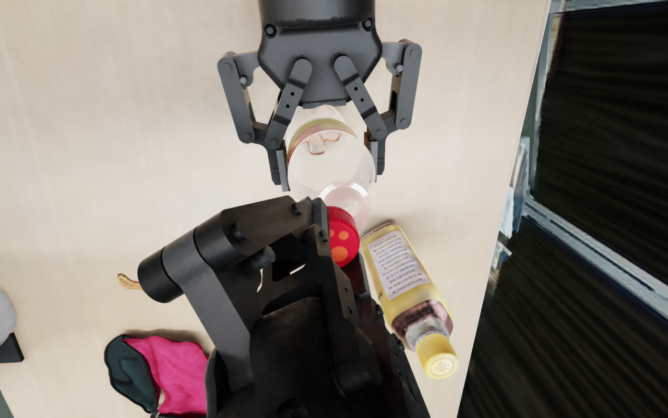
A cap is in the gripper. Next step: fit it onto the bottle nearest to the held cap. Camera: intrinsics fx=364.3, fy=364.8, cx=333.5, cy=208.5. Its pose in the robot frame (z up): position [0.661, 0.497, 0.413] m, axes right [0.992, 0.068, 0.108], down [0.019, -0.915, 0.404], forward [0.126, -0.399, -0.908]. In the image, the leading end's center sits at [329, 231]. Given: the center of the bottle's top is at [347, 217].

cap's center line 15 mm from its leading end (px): [331, 245]
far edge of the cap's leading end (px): [335, 253]
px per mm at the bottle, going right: 1.8
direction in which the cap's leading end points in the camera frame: [-0.08, -0.41, 0.91]
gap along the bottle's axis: 0.62 cm
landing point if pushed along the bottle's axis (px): [328, 225]
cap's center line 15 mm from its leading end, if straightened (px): [332, 244]
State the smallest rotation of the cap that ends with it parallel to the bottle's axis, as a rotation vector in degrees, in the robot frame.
[0, 2, 0]
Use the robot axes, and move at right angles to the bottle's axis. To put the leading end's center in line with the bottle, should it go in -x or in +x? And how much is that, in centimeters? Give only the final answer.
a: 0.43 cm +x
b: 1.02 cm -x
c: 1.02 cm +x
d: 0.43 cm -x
c
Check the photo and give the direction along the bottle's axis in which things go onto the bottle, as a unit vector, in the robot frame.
[0.00, 0.00, -1.00]
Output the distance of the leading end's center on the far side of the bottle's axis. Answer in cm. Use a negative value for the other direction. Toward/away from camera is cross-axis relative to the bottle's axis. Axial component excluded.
0.17
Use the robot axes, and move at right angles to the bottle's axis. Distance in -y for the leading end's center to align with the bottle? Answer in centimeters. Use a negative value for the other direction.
-0.51
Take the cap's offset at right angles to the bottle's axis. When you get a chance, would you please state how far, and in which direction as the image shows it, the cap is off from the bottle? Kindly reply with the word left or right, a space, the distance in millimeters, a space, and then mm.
left 11.3 mm
